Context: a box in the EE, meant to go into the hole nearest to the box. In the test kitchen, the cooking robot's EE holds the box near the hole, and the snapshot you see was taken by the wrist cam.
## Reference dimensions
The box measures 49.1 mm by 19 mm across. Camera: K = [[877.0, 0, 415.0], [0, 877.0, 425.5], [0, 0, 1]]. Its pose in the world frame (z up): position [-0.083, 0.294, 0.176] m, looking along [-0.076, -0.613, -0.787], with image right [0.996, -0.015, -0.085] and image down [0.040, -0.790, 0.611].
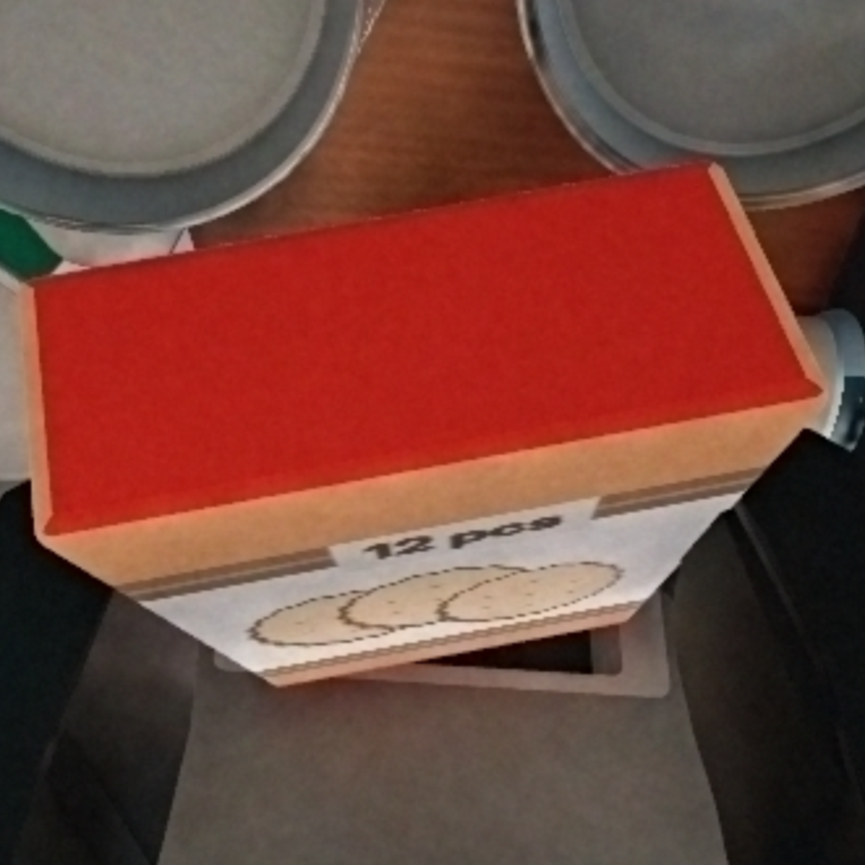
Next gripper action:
Turn the box 14° clockwise, as seen from its back end. Then guide it straight in.
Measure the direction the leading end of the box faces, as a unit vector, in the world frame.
[0.00, -0.87, -0.49]
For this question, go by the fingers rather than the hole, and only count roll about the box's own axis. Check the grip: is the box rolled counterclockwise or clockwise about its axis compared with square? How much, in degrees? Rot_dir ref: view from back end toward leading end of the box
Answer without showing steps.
8° counterclockwise
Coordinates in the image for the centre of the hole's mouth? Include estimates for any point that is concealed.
(436, 591)
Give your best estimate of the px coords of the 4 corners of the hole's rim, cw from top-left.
(268, 513), (618, 530), (621, 676), (248, 653)
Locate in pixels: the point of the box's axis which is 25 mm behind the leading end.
(428, 536)
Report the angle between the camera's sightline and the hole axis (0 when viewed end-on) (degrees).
13
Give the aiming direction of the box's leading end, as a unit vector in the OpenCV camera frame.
[0.05, 0.39, 0.92]
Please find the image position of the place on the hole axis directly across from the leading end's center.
(436, 590)
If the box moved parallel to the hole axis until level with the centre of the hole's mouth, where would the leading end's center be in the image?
(435, 587)
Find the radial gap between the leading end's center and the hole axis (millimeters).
0
